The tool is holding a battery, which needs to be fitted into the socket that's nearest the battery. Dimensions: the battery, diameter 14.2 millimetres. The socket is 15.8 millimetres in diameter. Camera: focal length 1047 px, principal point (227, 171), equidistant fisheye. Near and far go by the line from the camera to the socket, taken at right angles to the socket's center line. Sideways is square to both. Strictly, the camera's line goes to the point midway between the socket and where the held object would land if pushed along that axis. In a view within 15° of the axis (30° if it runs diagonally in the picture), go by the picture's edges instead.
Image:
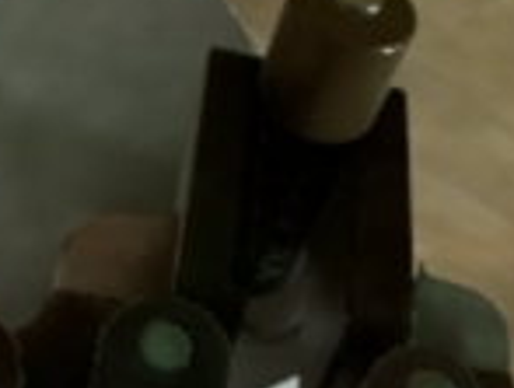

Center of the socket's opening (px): (259, 282)
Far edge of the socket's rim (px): (281, 238)
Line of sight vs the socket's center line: 26 deg
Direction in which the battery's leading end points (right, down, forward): [-0.22, 0.61, 0.76]
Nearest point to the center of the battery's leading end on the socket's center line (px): (261, 277)
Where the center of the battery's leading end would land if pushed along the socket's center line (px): (246, 262)
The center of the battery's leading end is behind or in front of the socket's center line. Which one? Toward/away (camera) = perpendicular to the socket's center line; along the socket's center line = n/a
Behind
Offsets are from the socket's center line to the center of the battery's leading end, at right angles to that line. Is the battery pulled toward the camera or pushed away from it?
pushed
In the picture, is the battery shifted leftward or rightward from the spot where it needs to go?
It's shifted leftward.
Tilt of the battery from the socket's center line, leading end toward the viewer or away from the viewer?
Toward
